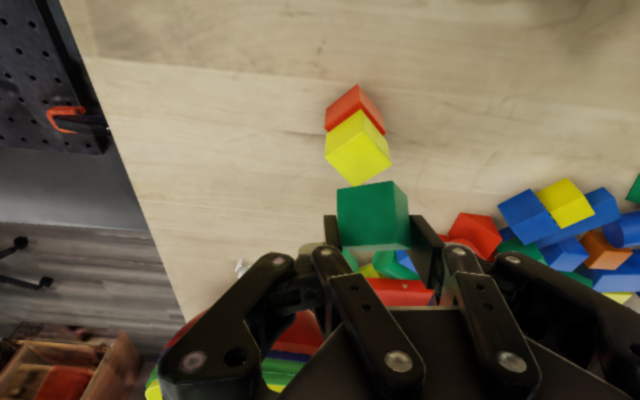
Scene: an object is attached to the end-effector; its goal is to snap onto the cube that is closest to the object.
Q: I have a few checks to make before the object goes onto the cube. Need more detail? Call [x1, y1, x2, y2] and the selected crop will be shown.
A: [240, 80, 440, 280]
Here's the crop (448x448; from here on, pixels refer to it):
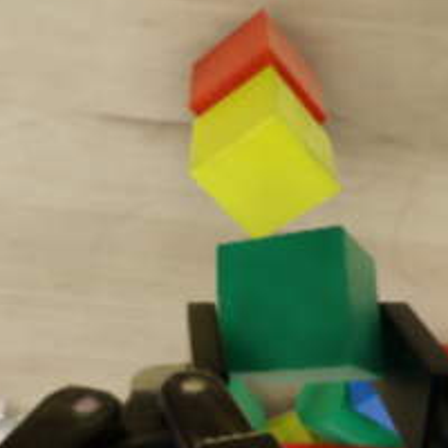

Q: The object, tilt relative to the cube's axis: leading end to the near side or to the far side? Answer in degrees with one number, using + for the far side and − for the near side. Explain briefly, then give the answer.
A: If it were straight, the object would be seen about 39° from end-on
It's seen about 74° from end-on
Its back end leans 74 - 39 = 35° to the far side, so its leading end points to the near side
Answer: -35

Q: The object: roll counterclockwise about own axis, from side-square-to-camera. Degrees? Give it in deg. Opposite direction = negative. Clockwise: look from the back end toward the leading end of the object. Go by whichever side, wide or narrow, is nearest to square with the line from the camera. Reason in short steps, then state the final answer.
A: Across its leading end, its midline runs from [241, 259] to [360, 242]
Square to the camera, that would run from [236, 254] to [361, 247]
So it's rolled about 18° counterclockwise
Answer: 18

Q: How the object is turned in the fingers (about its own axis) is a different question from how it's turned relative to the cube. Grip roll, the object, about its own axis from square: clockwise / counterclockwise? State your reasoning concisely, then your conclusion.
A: Across its leading end, its midline runs from [241, 259] to [360, 242]
Square in the fingers, that would run from [236, 251] to [359, 251]
So it's rolled about 29° counterclockwise
Answer: counterclockwise

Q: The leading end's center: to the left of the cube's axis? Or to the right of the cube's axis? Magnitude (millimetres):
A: right, 6.2 mm

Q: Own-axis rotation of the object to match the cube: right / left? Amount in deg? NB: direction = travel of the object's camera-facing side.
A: left, 13°
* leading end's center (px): [298, 251]
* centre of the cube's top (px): [265, 183]
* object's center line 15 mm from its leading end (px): [301, 314]
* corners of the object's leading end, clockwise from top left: [215, 244], [342, 223], [375, 258], [263, 273]
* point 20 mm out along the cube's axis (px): [269, 228]
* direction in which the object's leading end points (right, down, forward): [-0.01, -0.97, 0.26]
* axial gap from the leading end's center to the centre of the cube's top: 29.6 mm
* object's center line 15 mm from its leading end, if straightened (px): [303, 294]
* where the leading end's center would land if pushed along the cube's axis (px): [289, 181]
